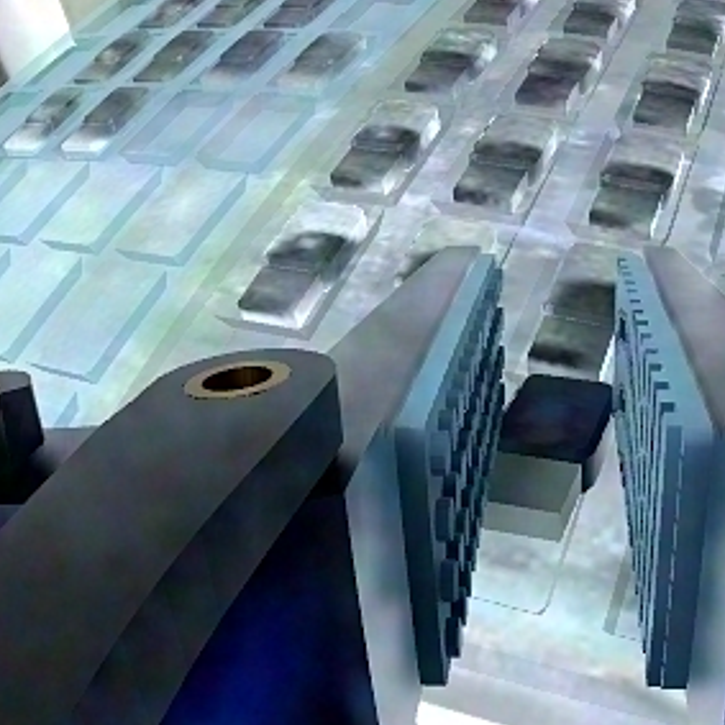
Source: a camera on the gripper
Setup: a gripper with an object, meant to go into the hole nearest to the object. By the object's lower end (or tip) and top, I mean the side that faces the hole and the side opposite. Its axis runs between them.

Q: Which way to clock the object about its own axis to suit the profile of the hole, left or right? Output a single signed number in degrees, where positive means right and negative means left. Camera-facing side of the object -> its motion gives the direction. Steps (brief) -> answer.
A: Across its lower end, its midline runs from [494, 465] to [598, 482]
Matched to the hole, that would run from [495, 465] to [598, 482]
So it's rolled about 1° right
Final answer: -1
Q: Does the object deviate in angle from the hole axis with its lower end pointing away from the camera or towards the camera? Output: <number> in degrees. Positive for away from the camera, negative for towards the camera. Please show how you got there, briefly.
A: Lower end at [545, 473]
10 mm back along its center line: [544, 410]
If it were straight, that would be at [544, 428]
The difference has a component of 21.2 px away from the camera
At about 6.32 px/mm, that's 21.2 / 6.32 = 3.4 mm
Its top leans asin(3.4 / 10) = 20° that way, so its lower end points towards the camera
Final answer: -20
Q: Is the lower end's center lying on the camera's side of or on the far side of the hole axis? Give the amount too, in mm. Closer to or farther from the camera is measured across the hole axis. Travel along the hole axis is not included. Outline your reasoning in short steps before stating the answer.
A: Lower end at [545, 473], hole at [514, 491]
Gap along the axis ≈ 7.7 mm
Pushed straight in, it lands at [546, 503]
Its miss has a component of 13.8 px towards the camera
Scale that way ≈ 5.95 px/mm
Offset = 13.8 / 5.95 = 2.3 mm
Final answer: camera's side, 2.3 mm
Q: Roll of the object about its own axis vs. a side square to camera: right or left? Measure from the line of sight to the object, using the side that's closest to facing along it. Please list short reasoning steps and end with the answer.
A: Across its lower end, its midline runs from [494, 465] to [598, 482]
Square to the camera, that would run from [492, 474] to [599, 472]
So it's rolled about 17° left
Final answer: left
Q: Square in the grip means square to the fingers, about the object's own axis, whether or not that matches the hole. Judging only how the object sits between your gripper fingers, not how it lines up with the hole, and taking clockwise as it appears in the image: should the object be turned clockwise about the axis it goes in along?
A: No
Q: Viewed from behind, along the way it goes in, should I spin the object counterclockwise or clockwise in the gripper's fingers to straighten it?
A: counterclockwise
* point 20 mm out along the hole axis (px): [507, 404]
